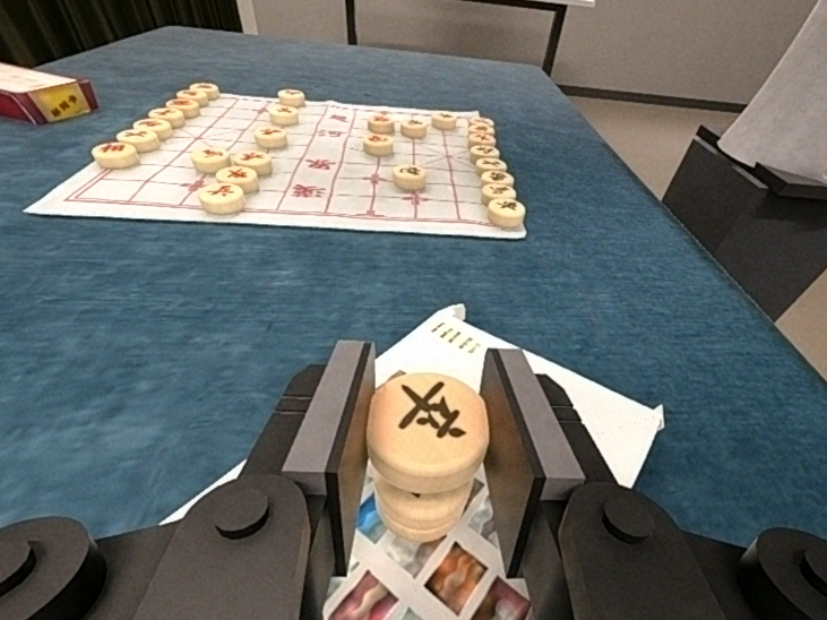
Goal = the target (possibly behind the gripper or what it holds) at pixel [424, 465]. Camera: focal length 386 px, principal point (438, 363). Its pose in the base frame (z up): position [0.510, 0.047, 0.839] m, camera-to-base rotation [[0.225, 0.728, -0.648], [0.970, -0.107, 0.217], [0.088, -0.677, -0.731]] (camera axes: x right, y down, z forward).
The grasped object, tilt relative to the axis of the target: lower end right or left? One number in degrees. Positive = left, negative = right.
-1
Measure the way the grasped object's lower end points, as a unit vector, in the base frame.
[0.06, 0.00, -1.00]
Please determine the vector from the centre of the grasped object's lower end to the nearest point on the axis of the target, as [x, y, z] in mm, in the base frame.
[-2.6, 1.1, 0.0]
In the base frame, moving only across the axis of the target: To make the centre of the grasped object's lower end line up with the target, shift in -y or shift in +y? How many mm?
1.1 mm +y
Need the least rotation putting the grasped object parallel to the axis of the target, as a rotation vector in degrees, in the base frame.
[0, 4, 0]
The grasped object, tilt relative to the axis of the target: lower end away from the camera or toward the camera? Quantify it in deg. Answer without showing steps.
3° toward
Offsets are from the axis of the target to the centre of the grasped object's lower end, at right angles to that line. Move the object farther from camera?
Yes
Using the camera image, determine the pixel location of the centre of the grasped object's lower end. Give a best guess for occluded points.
(426, 442)
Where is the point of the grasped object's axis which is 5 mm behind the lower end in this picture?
(427, 427)
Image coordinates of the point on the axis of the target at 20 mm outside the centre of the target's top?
(430, 420)
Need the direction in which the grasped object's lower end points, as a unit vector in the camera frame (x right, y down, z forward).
[-0.08, 0.72, 0.69]
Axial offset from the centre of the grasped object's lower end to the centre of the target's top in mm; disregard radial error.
15.8 mm
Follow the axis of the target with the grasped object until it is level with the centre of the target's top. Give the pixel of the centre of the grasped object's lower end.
(422, 476)
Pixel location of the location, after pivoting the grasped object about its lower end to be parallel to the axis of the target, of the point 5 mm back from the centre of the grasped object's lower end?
(427, 429)
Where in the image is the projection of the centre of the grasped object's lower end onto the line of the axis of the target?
(428, 431)
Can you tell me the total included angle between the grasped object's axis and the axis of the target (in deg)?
4
